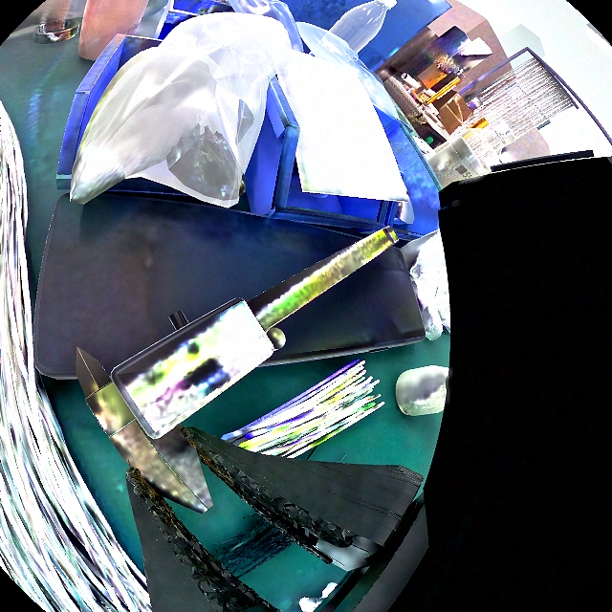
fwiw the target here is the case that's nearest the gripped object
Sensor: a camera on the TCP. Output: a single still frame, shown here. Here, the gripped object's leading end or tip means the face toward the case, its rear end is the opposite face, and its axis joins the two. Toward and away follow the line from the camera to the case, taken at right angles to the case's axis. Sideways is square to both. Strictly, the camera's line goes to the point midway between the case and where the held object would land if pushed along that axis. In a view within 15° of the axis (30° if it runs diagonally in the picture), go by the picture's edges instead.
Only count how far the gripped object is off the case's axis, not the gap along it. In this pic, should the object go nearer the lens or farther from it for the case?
Farther
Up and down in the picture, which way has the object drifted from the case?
Down
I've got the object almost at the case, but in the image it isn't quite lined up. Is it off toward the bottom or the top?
bottom
